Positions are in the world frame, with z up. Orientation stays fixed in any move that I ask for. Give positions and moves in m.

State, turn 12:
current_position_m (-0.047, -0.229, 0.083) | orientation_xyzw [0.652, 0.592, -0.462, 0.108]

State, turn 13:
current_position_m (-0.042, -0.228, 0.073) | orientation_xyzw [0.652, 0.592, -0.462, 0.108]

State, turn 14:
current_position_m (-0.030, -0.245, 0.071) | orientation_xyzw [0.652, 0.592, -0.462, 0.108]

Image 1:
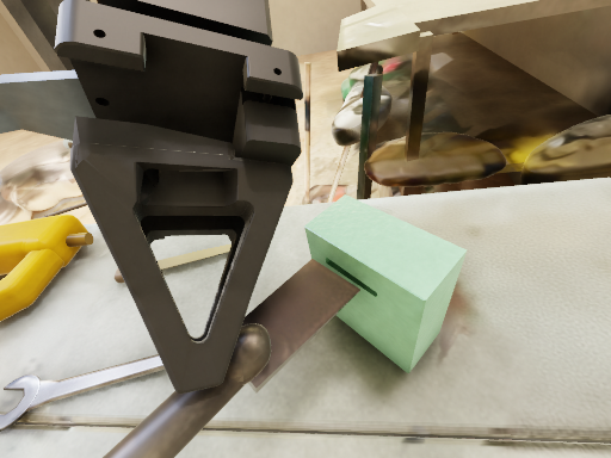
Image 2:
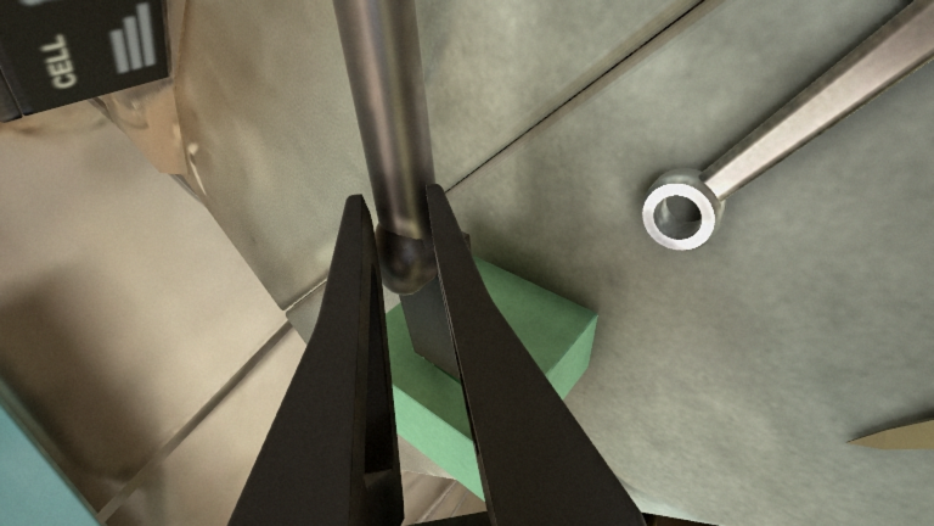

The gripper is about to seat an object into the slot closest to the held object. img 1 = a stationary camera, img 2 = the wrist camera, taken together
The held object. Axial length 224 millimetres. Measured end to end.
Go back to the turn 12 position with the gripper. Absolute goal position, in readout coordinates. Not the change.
(-0.047, -0.229, 0.083)
